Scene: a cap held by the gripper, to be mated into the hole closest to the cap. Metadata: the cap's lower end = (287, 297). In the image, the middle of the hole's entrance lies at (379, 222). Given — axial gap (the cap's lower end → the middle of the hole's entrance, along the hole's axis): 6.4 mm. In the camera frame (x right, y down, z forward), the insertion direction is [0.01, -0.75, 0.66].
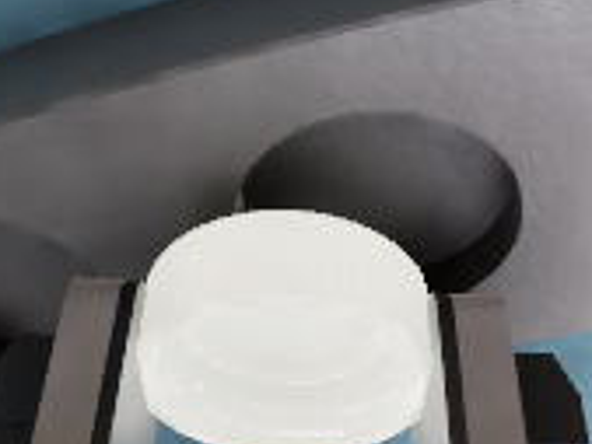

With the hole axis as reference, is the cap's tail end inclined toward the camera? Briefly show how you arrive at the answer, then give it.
Leading end at (287, 297)
10 mm back along its center line: (283, 380)
If it were straight, that would be at (284, 375)
The difference has a component of 4.7 px away from the camera
At about 6.05 px/mm, that's 4.7 / 6.05 = 0.8 mm
Its tail end leans asin(0.8 / 10) = 5° that way, so its leading end points toward the camera
Answer: no
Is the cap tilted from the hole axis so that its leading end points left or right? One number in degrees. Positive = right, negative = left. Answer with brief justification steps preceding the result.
Leading end at (287, 297)
10 mm back along its center line: (283, 380)
If it were straight, that would be at (284, 375)
The difference has a component of 1.2 px left
At about 10.27 px/mm, that's 1.2 / 10.27 = 0.1 mm
Its tail end leans asin(0.1 / 10) = 1° that way, so its leading end points right
Answer: +1
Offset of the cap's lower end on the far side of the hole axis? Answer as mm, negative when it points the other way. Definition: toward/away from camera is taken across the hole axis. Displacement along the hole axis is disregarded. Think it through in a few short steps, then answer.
Leading end at (287, 297), hole at (379, 222)
Gap along the axis ≈ 6.4 mm
Pushed straight in, it lands at (288, 252)
Its miss has a component of 29.4 px away from the camera
Scale that way ≈ 6.56 px/mm
Offset = 29.4 / 6.56 = 4.5 mm
Answer: +4.5
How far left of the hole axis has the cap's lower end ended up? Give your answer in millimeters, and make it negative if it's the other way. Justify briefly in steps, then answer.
Leading end at (287, 297), hole at (379, 222)
Gap along the axis ≈ 6.4 mm
Pushed straight in, it lands at (288, 252)
Its miss has a component of 90.7 px left
Scale that way ≈ 9.48 px/mm
Offset = 90.7 / 9.48 = 9.6 mm
Answer: +9.6
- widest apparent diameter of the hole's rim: 287 px
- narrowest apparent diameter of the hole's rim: 204 px
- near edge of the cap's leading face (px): (281, 204)
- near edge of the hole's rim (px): (383, 110)
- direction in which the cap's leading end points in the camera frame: [0.02, -0.80, 0.60]
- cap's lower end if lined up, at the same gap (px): (381, 267)
